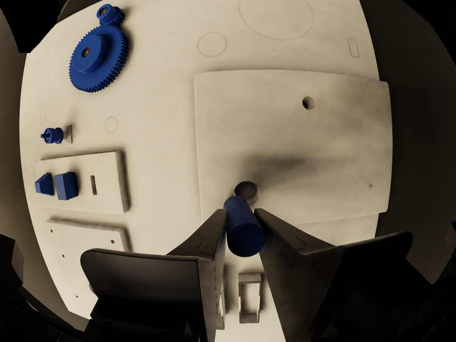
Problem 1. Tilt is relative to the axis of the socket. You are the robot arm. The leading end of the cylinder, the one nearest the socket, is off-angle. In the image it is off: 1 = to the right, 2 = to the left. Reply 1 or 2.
2

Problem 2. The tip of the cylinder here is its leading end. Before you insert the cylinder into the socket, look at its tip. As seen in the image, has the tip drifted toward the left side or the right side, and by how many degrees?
The left side, 6 degrees

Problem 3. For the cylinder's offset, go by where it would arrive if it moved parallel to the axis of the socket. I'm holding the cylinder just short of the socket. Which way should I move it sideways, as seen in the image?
Right.

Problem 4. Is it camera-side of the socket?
No.

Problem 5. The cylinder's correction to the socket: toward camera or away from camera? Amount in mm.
Toward camera, 8 mm.

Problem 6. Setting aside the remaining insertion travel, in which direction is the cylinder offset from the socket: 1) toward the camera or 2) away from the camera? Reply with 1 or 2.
2
